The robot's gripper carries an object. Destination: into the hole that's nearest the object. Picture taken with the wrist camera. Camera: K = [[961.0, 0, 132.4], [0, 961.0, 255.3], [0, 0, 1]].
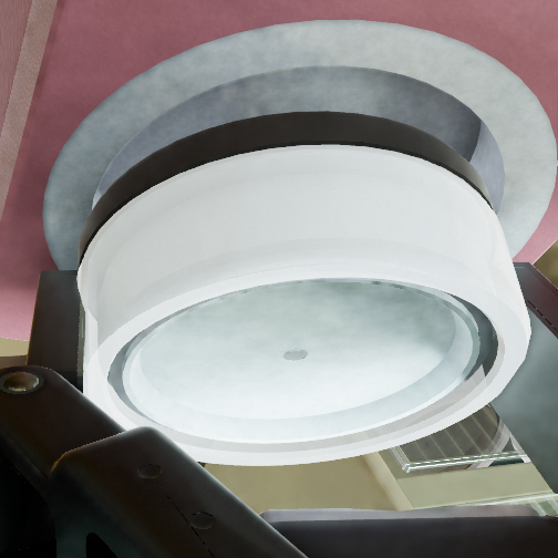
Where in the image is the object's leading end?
[279, 244]
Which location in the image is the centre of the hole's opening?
[293, 221]
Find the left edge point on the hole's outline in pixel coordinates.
[97, 252]
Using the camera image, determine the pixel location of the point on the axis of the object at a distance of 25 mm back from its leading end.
[298, 372]
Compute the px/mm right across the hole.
5.7
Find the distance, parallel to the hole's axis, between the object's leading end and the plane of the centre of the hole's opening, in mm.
5.0 mm
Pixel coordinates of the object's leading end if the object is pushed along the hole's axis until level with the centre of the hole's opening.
[276, 222]
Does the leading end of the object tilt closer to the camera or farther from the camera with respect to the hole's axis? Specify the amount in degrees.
Closer, 4°
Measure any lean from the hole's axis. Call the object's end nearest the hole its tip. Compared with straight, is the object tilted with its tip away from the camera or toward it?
It's tilted with its tip toward the camera.
